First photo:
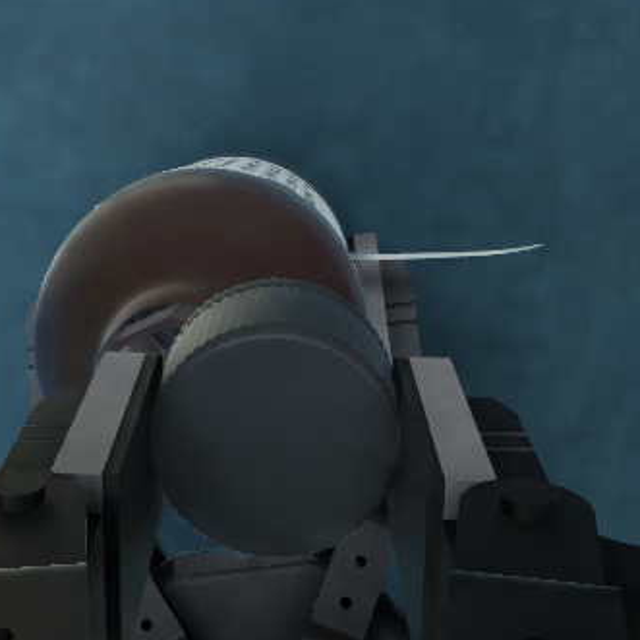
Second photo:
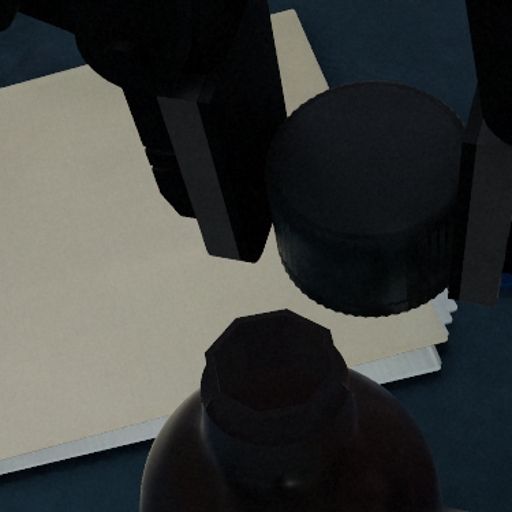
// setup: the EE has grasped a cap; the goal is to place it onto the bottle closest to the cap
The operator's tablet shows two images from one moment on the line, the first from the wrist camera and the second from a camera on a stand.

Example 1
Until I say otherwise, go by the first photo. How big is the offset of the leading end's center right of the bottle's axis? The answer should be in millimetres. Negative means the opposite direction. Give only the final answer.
16
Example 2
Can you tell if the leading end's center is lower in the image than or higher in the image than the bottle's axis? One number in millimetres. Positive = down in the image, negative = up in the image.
-7
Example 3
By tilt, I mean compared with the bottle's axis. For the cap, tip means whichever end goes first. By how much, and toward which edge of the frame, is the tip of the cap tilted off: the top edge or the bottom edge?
9.3° toward the top edge
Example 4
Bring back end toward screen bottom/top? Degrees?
Toward screen top, 9.3°
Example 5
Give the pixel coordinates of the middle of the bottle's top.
(174, 395)
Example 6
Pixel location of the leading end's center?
(278, 387)
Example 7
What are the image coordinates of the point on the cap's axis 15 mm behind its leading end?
(275, 433)
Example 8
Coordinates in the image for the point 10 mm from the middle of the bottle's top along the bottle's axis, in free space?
(167, 410)
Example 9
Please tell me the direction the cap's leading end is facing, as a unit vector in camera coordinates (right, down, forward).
[0.01, -0.24, 0.97]
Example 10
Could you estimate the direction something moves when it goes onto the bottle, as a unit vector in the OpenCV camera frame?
[0.01, -0.08, 1.00]
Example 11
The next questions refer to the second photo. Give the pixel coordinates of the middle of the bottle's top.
(272, 361)
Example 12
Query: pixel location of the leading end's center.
(373, 234)
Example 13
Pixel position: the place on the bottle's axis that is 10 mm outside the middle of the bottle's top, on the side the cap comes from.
(268, 325)
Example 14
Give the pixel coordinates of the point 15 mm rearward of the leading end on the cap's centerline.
(369, 174)
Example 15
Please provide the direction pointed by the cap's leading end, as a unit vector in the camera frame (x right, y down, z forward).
[0.11, 0.44, 0.89]
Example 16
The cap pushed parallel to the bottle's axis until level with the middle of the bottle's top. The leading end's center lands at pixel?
(373, 346)
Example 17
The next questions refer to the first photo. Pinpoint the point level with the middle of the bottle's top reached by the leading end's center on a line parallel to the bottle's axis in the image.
(281, 349)
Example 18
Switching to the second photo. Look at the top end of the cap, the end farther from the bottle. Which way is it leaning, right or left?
Left
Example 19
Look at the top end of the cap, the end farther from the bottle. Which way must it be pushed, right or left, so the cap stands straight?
Right
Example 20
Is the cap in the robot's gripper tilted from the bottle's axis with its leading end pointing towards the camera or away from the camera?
Away
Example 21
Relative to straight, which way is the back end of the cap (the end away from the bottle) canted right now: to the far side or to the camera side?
Camera side
